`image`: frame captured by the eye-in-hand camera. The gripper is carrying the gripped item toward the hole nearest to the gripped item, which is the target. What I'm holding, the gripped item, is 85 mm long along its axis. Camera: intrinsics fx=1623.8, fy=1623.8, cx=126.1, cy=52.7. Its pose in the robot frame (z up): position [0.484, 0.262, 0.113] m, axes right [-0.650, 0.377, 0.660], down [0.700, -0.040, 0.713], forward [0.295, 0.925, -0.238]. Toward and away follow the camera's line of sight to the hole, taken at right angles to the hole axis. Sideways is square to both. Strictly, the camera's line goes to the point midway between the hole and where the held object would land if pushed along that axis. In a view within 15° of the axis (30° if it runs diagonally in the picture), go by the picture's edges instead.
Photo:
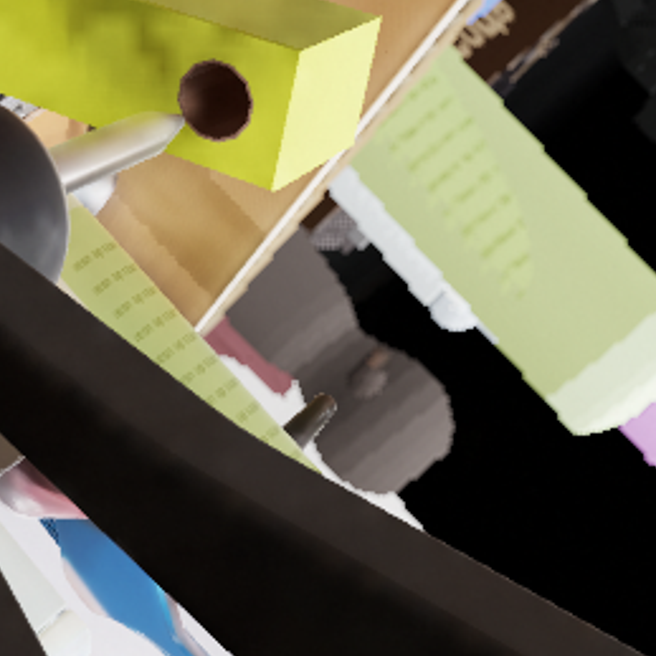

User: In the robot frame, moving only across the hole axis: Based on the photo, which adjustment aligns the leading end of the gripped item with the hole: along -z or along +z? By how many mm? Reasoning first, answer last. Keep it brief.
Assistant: Move down in the image ≈ -0.3 mm, along [0.36, 0.07, 0.93]
Move farther from the camera ≈ -4.1 mm, along [0.91, 0.18, -0.36]
z: -0.3 × 0.93 + -4.1 × -0.36 = 1.2 mm
So: 1.2 mm +z
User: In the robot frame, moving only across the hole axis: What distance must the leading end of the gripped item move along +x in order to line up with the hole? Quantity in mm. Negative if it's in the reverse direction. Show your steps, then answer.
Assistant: Move down in the image ≈ -0.3 mm, along [0.36, 0.07, 0.93]
Move farther from the camera ≈ -4.1 mm, along [0.91, 0.18, -0.36]
x: -0.3 × 0.36 + -4.1 × 0.91 = -3.8 mm
So: -3.8
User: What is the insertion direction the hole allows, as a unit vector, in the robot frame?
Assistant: [-0.19, 0.98, 0.00]
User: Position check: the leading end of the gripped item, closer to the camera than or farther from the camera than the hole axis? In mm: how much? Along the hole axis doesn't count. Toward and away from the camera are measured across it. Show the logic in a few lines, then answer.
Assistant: Leading end at (179, 120), hole at (215, 101)
Gap along the axis ≈ 1.7 mm
Pushed straight in, it lands at (187, 117)
Its miss has a component of 32.2 px farther from the camera
Scale that way ≈ 7.9 px/mm
Offset = 32.2 / 7.9 = 4.1 mm
So: 4.1 mm farther
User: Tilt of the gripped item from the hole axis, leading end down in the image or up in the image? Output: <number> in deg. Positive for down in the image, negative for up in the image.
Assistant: +1
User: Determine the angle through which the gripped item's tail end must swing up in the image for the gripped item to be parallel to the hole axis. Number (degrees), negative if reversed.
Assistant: -1
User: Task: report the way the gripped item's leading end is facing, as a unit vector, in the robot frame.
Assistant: [-0.18, 0.98, 0.01]
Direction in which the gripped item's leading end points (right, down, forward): [0.49, -0.16, 0.86]
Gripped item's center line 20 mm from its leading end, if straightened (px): (85, 162)
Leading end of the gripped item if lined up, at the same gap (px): (208, 104)
